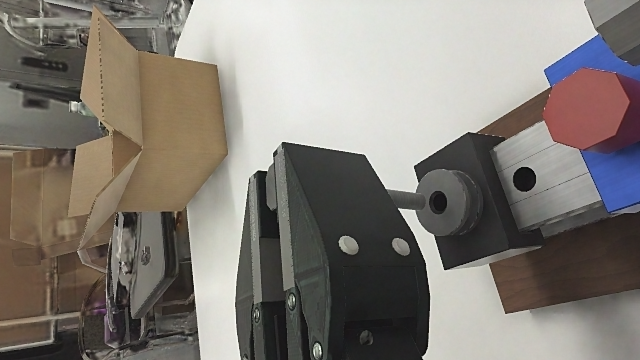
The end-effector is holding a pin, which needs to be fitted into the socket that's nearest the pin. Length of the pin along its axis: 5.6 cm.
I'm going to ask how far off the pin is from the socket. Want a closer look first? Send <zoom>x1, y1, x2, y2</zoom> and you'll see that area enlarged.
<zoom>370, 140, 470, 240</zoom>
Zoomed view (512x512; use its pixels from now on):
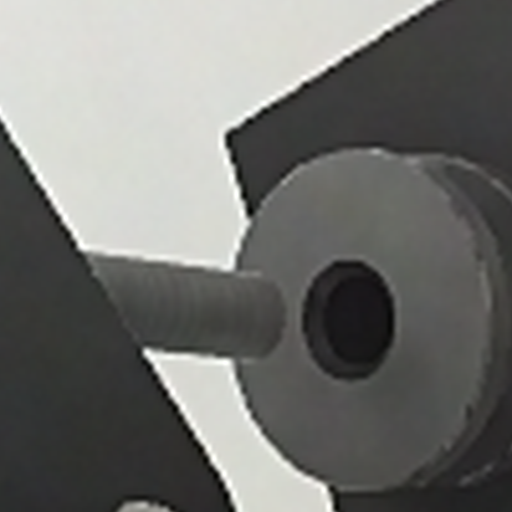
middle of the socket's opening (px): (348, 320)
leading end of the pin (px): (264, 318)
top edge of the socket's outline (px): (347, 268)
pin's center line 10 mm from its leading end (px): (150, 305)
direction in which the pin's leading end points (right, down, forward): [0.87, 0.12, 0.48]
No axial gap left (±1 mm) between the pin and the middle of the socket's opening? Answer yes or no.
no
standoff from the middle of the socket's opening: 8.6 mm
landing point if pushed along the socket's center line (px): (352, 319)
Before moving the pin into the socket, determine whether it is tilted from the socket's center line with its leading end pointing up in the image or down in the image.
down
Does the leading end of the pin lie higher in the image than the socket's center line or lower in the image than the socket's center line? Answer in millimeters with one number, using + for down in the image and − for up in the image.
-0.1
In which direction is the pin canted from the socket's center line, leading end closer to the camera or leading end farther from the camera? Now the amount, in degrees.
4° closer
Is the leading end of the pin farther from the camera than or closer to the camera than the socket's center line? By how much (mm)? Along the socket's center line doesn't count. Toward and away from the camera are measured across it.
0.3 mm closer
